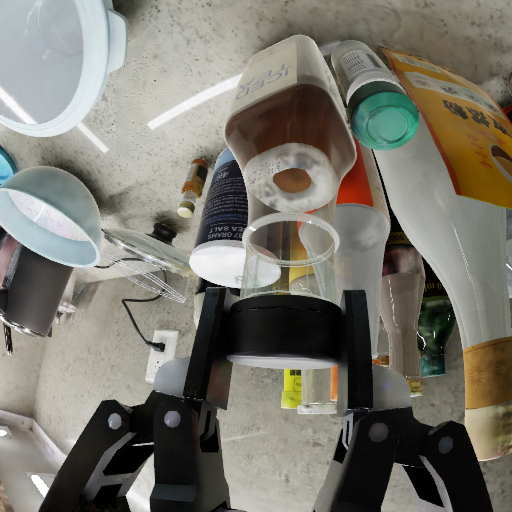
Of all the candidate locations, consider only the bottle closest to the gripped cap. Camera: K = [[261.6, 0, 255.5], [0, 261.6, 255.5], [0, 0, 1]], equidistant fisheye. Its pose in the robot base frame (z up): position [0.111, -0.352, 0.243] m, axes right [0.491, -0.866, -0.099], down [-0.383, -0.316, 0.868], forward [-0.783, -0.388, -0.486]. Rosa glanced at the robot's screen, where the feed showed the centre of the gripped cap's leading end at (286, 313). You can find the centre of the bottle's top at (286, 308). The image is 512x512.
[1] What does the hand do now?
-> It's lined up and straight, so push it straight on.
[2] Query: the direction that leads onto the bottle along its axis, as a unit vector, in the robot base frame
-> [0.00, 0.00, -1.00]
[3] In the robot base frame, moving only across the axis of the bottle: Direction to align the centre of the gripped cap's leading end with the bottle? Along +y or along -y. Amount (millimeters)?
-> -y, 0.1 mm
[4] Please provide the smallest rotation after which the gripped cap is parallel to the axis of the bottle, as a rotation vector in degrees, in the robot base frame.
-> [-1, 0, 0]
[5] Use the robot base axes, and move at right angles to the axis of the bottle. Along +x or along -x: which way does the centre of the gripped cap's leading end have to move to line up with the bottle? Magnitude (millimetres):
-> +x, 0.2 mm
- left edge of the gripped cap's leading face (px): (230, 310)
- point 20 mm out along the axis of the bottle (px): (283, 364)
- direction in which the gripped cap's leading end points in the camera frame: [0.09, -0.87, 0.49]
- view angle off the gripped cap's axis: 73°
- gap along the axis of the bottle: 1.8 mm
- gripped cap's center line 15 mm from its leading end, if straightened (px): (283, 355)
